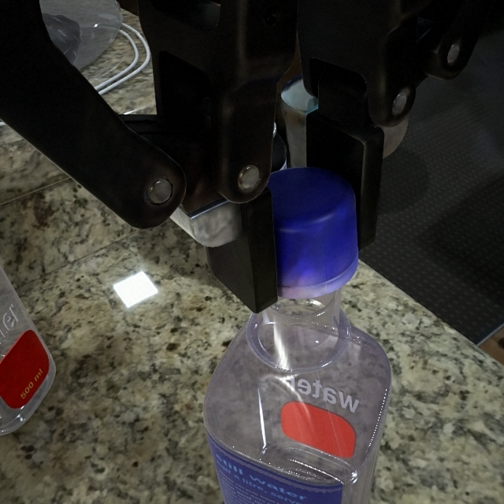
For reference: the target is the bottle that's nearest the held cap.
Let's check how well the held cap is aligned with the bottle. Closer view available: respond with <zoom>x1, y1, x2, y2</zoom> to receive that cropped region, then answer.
<zoom>190, 170, 420, 400</zoom>
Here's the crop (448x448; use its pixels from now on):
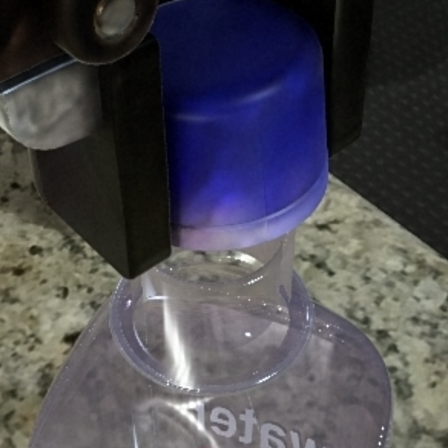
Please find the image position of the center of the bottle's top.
[209, 226]
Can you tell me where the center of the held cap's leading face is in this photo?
[220, 179]
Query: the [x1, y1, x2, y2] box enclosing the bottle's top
[125, 168, 295, 292]
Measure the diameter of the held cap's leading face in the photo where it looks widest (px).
212
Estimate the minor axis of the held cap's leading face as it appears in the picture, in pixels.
134
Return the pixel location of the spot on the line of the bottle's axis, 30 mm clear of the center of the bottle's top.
[207, 64]
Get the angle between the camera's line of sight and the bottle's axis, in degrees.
44
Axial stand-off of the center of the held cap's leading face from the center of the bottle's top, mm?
7 mm
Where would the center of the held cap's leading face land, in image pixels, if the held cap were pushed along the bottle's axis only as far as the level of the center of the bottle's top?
[220, 214]
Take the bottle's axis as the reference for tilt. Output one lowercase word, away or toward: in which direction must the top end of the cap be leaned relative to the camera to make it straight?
toward
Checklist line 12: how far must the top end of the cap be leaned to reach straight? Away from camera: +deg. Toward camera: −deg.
-4°
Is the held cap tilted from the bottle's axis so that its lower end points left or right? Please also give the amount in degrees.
5 deg right
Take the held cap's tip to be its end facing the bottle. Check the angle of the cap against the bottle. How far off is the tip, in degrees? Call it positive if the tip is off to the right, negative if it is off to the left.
+5°
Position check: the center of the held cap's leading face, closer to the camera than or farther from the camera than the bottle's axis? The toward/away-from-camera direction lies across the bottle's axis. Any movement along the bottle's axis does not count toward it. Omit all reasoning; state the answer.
Farther
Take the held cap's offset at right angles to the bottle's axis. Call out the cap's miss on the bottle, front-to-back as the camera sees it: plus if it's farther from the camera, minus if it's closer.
+3 mm
